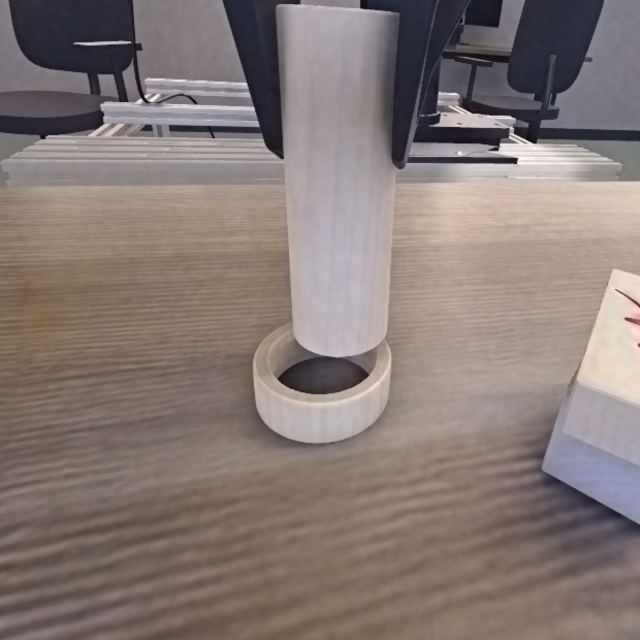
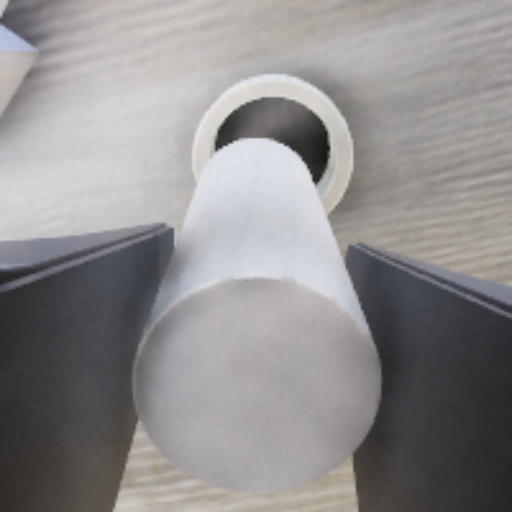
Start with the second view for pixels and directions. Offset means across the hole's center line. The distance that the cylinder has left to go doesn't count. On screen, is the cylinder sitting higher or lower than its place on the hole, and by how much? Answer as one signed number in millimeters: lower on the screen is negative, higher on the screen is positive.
-8 mm
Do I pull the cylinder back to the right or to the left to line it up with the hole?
right
